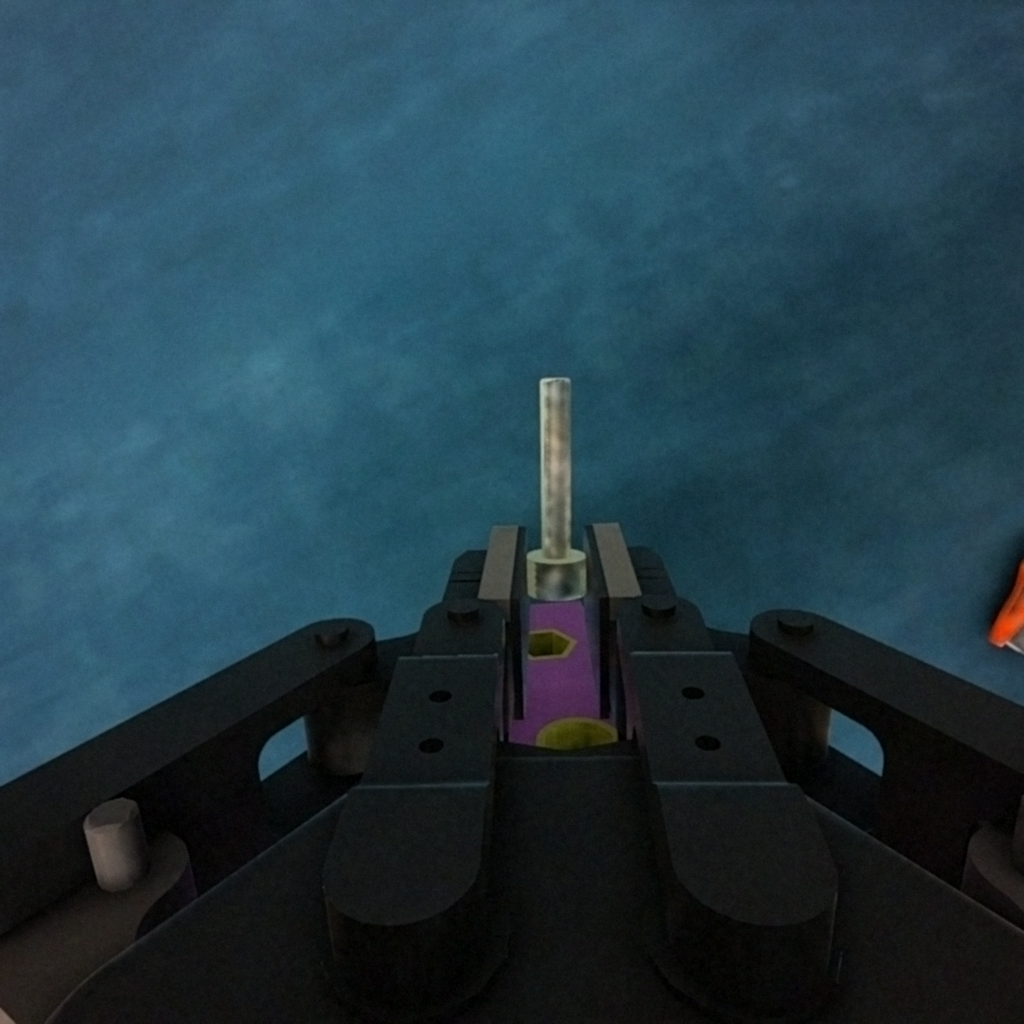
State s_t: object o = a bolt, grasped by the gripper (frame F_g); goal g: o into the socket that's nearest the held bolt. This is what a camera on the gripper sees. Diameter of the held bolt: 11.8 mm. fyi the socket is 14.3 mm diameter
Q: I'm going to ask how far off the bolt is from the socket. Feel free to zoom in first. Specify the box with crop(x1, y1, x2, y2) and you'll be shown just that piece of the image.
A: crop(300, 340, 810, 850)
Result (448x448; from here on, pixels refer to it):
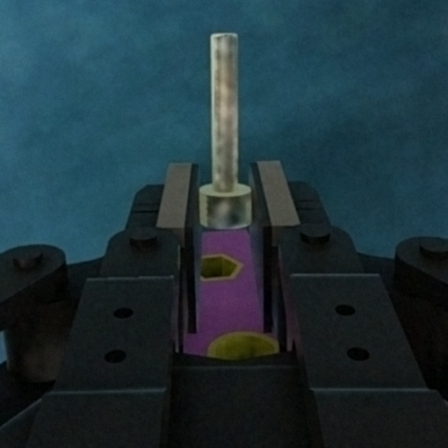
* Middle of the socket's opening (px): [245, 353]
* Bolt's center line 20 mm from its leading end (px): [224, 134]
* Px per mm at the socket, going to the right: 4.3
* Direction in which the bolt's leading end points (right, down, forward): [0.02, 0.98, 0.20]
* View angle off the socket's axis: 55.7 degrees
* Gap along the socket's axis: 30.8 mm
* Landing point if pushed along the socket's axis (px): [225, 340]
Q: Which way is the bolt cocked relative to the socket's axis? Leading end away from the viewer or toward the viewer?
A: Toward
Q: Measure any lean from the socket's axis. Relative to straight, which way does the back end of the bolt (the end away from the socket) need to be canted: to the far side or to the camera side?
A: Camera side
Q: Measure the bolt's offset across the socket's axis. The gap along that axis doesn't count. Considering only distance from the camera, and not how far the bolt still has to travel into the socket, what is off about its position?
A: It is too far from the camera
